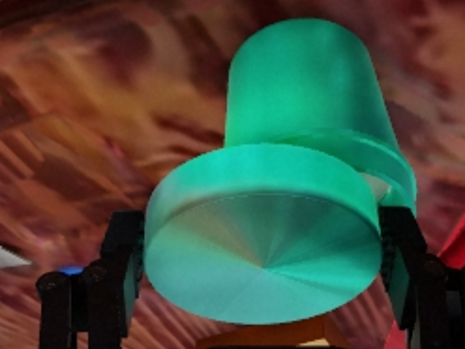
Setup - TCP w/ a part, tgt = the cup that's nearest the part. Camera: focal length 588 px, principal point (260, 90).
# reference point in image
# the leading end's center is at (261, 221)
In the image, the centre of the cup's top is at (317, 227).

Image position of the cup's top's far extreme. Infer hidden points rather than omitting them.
(319, 279)

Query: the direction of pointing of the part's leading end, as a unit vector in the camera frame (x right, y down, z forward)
[-0.03, -0.67, 0.74]

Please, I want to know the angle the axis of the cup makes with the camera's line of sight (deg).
55°

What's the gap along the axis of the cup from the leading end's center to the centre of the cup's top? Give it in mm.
4 mm

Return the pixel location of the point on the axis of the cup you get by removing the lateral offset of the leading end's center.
(319, 237)

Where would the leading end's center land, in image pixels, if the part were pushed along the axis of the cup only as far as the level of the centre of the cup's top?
(261, 211)

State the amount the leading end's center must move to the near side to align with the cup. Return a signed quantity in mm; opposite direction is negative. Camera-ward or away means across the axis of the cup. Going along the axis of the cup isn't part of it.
-10

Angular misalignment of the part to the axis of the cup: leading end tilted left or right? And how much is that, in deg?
0°

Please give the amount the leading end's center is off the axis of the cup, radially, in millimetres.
19 mm
